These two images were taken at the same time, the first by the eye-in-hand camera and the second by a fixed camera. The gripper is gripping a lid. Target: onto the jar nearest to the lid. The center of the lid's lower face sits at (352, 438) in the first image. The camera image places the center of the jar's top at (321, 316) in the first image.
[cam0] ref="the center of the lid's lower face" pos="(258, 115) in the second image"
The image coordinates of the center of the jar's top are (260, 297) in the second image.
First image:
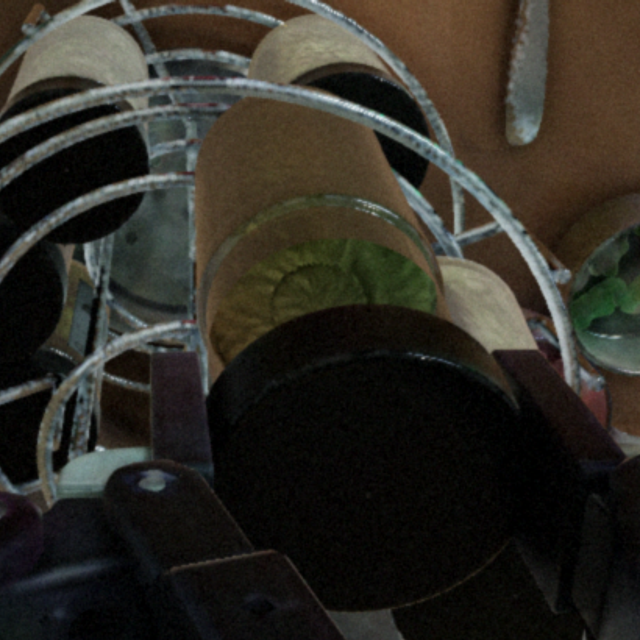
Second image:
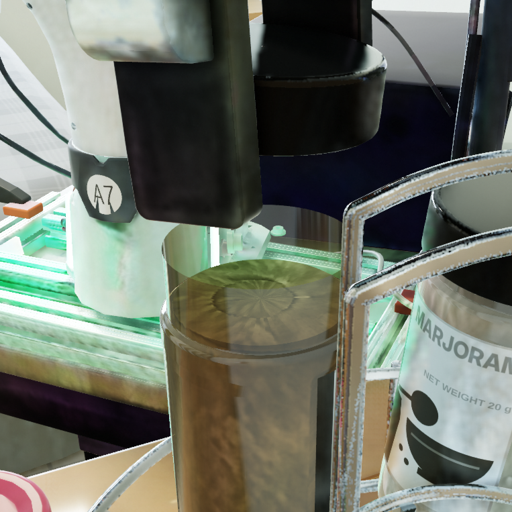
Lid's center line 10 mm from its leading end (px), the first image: (364, 483)
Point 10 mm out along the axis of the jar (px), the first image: (328, 343)
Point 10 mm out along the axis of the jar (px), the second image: (259, 255)
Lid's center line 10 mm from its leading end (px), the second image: (262, 61)
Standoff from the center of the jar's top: 39.1 mm
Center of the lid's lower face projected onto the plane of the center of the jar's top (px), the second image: (262, 297)
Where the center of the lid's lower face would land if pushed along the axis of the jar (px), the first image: (322, 318)
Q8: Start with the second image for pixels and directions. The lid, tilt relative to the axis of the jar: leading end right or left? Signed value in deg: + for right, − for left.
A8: -5
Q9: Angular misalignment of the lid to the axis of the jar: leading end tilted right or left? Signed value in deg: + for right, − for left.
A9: -5
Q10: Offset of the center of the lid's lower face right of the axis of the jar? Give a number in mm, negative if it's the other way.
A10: 0.4
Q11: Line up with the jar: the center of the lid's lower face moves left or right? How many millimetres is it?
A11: Left, 0.4 mm
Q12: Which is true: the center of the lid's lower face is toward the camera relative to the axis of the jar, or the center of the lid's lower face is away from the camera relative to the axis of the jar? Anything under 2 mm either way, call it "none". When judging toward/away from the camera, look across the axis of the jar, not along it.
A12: none
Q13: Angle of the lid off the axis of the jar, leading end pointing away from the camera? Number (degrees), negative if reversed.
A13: 1
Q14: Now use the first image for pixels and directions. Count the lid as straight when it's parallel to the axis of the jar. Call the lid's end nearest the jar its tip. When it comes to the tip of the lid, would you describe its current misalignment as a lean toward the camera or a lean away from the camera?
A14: Toward
